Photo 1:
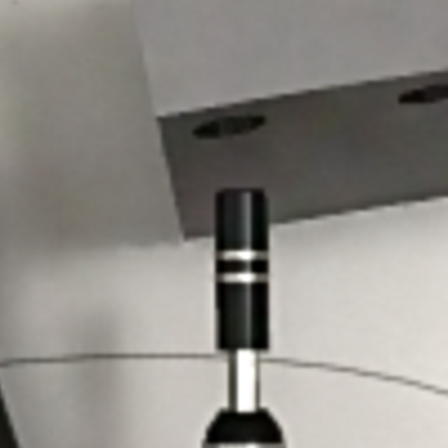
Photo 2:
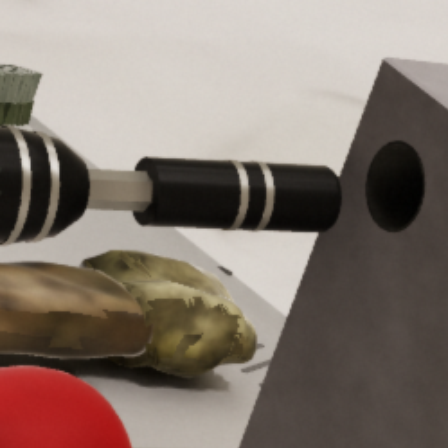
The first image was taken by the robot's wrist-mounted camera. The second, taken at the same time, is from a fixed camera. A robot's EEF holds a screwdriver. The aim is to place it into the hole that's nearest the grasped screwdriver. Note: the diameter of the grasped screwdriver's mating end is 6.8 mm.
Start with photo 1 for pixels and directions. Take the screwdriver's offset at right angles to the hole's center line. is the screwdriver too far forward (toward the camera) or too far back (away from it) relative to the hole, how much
too far back, 2.0 mm
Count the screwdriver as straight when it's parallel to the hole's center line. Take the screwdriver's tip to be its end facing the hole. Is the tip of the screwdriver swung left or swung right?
It's swung right.
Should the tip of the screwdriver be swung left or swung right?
It should be swung left.
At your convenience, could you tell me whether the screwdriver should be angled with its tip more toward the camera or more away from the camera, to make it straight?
Away
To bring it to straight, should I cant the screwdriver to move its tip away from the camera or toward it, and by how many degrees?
Tip away from the camera, 6°
